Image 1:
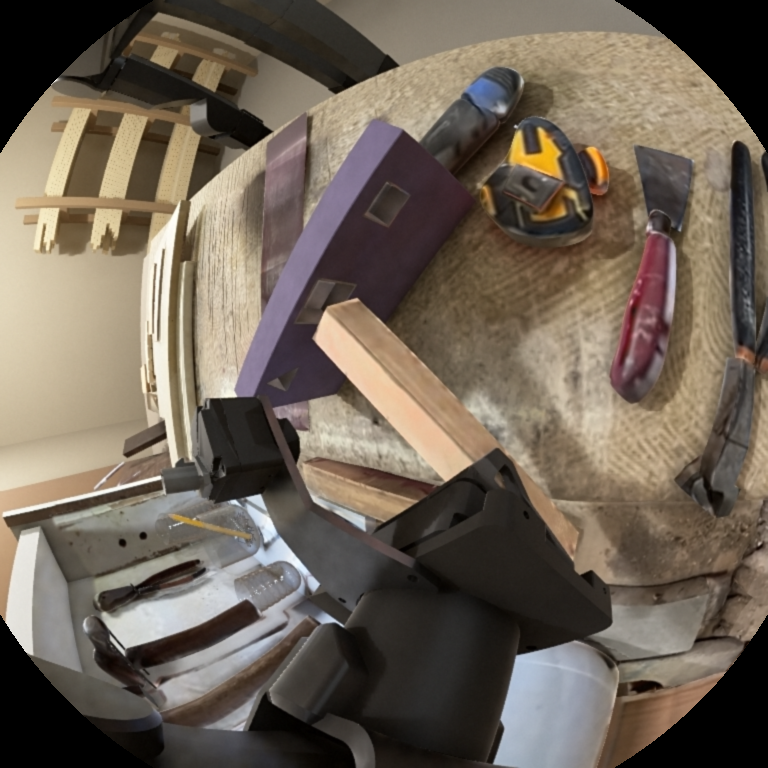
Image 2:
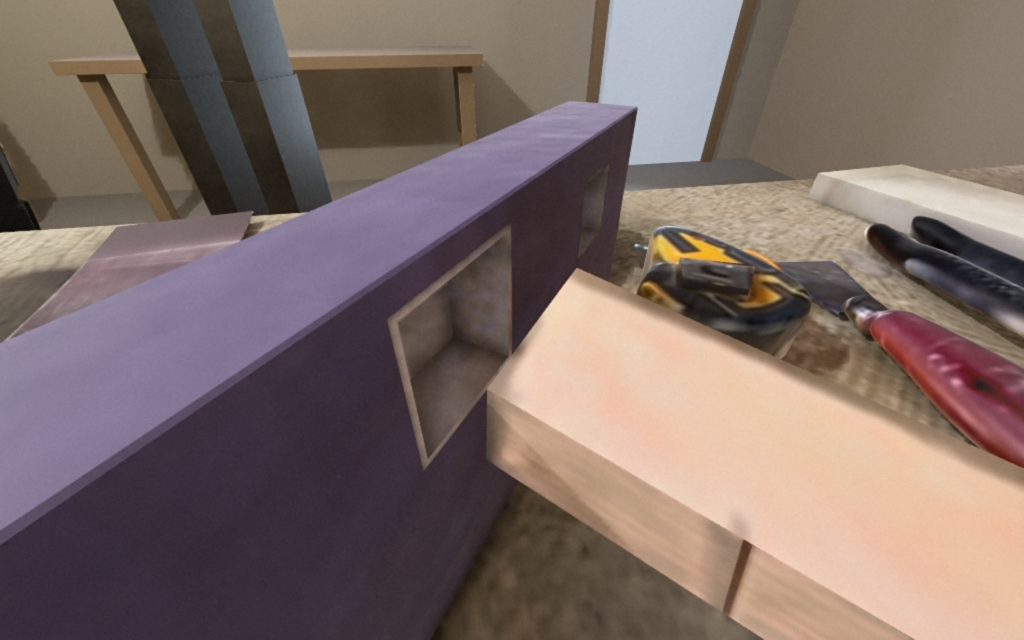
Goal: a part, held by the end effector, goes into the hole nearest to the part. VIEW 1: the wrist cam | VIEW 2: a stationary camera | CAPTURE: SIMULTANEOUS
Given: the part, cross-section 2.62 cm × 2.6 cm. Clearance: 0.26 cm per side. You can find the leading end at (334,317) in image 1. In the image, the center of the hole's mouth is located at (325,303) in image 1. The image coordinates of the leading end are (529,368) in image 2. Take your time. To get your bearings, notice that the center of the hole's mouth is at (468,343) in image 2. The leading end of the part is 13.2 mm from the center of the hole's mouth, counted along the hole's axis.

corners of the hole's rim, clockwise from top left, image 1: (318,280), (354,285), (332,322), (296,322)
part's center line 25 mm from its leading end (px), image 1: (361,346)
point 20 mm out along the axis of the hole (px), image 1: (343,323)
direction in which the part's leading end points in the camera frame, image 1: [-0.68, -0.72, 0.16]
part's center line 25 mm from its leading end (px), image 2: (672,446)
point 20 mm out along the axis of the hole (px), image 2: (569,380)
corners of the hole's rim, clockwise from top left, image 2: (397,322), (507,232), (508,356), (427,459)
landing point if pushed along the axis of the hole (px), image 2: (463,344)
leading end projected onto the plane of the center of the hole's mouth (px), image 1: (323,304)
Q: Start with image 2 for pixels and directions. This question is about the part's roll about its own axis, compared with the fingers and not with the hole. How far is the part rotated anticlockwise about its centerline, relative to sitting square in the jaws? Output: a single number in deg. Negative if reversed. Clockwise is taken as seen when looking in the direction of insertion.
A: +11.3
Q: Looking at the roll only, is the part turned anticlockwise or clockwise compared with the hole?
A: anticlockwise
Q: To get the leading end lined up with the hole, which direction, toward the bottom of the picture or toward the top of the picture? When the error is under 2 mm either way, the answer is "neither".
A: neither
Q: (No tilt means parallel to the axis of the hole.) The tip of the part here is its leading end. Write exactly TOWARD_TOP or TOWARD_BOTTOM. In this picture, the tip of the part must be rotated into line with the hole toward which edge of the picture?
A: TOWARD_BOTTOM
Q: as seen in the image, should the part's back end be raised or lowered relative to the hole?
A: it should be raised.
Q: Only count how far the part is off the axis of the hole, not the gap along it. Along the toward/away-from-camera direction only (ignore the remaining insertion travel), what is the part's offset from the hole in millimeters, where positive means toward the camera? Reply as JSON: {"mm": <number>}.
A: {"mm": 1.7}
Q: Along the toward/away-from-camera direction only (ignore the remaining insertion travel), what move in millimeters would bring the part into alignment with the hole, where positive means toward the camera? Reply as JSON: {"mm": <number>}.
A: {"mm": -1.7}
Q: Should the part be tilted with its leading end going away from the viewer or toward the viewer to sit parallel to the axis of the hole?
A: away
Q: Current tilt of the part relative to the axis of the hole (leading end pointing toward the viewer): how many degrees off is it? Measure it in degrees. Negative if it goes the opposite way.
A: +6.1
